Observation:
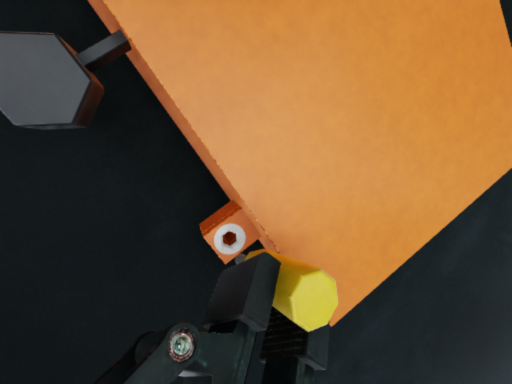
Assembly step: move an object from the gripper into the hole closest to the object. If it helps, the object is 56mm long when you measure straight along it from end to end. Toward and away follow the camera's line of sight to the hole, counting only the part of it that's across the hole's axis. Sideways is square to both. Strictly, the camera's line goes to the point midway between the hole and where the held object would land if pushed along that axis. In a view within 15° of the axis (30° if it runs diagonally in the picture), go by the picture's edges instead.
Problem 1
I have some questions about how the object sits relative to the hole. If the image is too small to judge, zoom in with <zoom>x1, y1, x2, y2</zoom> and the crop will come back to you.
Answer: <zoom>170, 200, 270, 300</zoom>
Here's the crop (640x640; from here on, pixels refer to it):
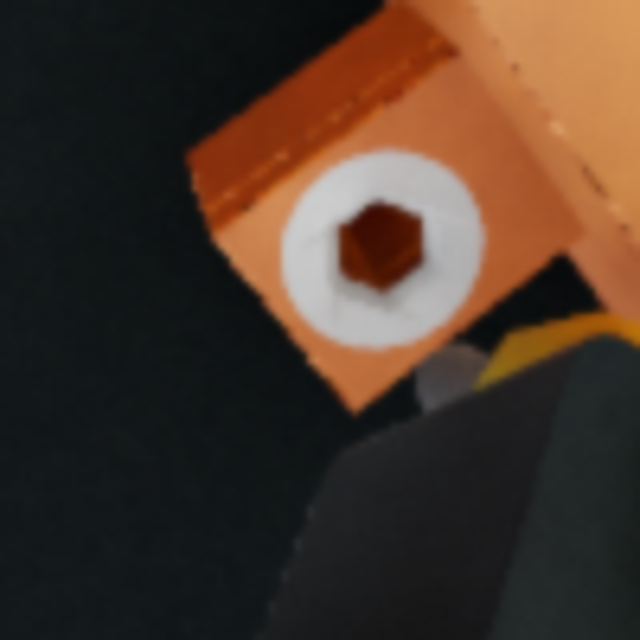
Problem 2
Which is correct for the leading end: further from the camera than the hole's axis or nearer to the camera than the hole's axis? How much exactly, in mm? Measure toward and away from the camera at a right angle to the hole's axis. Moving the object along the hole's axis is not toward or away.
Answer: further, 4.7 mm
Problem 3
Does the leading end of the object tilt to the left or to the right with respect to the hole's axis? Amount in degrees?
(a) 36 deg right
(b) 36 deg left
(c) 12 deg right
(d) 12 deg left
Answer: d
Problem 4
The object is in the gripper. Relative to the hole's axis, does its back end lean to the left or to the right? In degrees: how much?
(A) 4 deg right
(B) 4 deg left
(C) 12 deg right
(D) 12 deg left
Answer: C
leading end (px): (431, 370)
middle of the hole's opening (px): (383, 250)
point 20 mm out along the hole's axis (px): (447, 354)
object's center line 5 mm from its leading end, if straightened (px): (449, 400)
